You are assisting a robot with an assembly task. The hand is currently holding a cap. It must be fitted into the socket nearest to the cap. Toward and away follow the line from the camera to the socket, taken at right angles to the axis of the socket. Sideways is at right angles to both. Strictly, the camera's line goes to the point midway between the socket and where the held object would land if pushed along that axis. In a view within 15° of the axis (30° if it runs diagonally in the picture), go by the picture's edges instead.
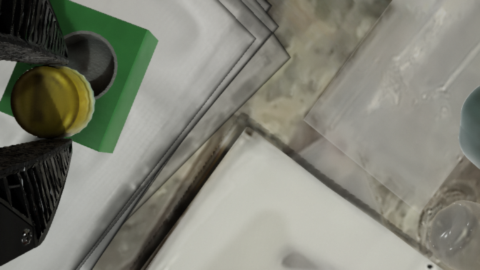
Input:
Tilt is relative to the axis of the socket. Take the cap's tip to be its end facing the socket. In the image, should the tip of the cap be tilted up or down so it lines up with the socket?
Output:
down
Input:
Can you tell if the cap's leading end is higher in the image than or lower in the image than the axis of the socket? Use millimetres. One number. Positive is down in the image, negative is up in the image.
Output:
+16.7
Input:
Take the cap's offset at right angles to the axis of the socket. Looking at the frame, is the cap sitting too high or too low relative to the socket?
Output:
Too low
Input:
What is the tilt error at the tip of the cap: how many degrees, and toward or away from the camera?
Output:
3.6° away from the camera
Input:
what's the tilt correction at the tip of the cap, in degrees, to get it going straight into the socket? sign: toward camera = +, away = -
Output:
+3.6°
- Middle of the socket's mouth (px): (81, 66)
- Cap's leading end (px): (60, 101)
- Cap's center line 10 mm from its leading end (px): (49, 102)
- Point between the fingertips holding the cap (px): (59, 101)
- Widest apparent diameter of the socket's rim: 68 px
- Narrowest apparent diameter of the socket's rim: 64 px
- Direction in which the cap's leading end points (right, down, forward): [0.08, -0.07, 0.99]
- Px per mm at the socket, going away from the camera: 2.2
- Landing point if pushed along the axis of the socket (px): (75, 106)
